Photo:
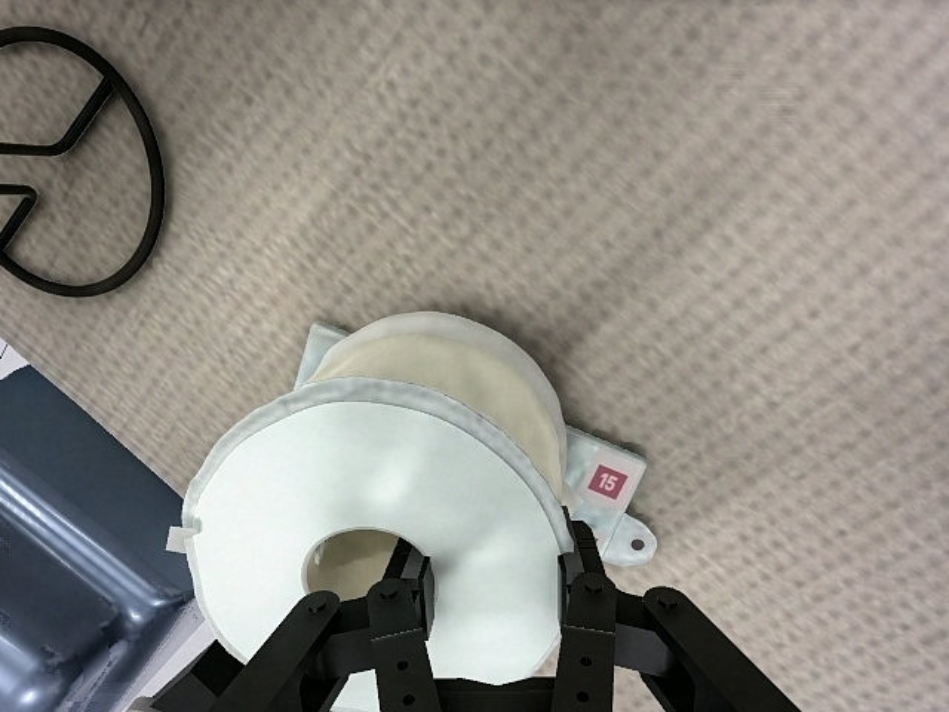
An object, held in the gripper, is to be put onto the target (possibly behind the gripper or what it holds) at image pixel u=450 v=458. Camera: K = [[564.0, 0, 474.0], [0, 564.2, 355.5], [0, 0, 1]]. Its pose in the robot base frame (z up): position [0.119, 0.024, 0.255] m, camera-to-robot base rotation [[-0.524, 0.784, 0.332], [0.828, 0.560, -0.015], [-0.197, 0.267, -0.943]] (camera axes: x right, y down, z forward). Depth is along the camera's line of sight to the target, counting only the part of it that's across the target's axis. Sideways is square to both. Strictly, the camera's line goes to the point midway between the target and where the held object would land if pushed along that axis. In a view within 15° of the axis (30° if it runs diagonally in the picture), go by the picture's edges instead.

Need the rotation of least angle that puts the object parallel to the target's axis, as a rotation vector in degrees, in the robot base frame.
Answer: [4, 1, 0]

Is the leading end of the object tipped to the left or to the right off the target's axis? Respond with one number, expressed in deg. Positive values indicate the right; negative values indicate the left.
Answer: -4

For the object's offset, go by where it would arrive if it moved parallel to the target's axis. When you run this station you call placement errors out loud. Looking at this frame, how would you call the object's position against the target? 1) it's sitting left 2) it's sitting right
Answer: 1

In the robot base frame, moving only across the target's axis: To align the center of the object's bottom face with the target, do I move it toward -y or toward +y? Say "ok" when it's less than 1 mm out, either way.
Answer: +y

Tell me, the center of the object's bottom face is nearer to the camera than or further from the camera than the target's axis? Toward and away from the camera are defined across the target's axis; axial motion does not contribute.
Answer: Nearer

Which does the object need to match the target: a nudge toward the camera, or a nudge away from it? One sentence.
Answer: It needs a nudge away from the camera.

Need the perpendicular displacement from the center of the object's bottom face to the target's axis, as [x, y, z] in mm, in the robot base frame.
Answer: [3.6, 15.1, 0.0]
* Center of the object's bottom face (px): x=424, y=442
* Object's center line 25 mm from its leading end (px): x=412, y=467
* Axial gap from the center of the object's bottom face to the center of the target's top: 7.5 mm
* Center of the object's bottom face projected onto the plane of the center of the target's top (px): x=428, y=435
